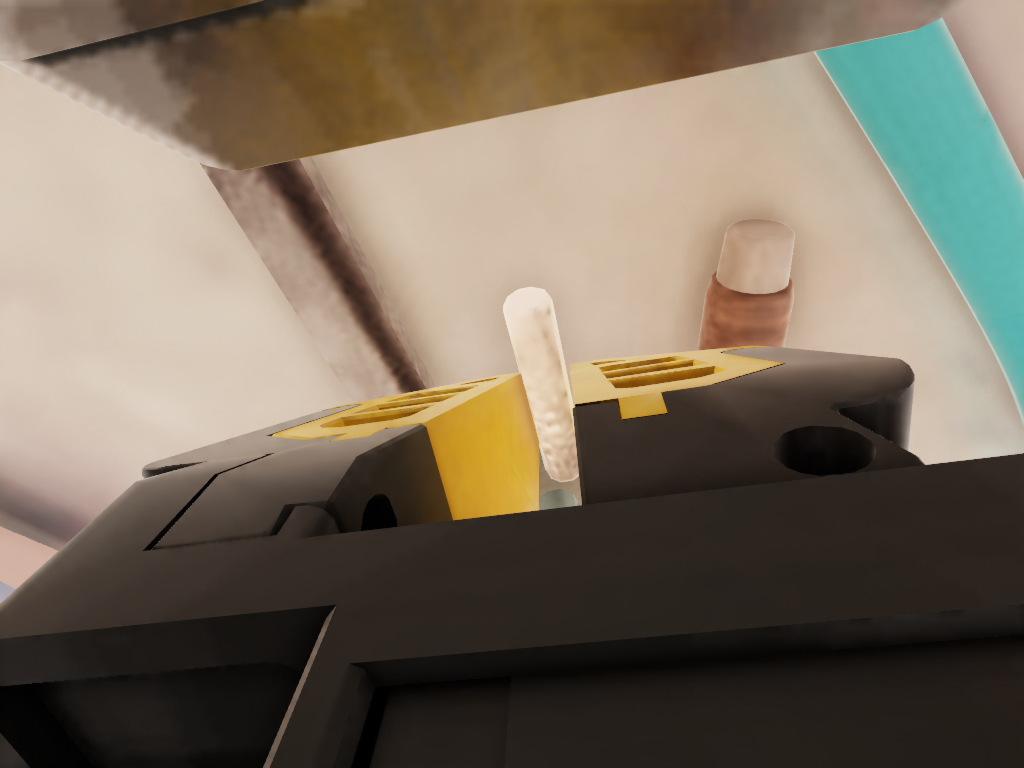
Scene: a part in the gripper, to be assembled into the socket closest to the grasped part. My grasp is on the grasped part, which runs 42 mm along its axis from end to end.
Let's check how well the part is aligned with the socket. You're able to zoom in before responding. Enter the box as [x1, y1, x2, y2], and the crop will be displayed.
[390, 350, 670, 630]
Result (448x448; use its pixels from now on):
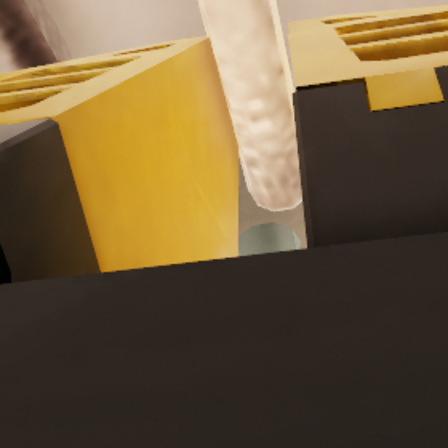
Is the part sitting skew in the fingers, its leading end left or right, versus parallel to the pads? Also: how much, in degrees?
0°
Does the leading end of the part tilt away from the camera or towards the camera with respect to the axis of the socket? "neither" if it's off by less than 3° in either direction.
away
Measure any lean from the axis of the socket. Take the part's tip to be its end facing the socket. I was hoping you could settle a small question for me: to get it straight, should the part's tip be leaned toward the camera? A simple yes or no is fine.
Yes
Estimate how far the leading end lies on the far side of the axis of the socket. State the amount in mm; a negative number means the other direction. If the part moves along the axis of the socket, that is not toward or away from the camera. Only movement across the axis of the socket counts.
-3
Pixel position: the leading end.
[281, 191]
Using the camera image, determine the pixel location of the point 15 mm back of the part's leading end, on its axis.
[262, 108]
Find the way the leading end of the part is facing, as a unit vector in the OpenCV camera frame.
[0.20, 0.73, 0.65]
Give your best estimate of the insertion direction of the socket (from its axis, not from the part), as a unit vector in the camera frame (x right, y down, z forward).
[0.21, 0.80, 0.56]
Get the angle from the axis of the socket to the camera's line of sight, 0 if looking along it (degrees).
45
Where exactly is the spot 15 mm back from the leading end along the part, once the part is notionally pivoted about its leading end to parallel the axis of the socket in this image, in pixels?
[260, 98]
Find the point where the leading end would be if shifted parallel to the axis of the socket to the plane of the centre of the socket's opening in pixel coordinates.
[296, 259]
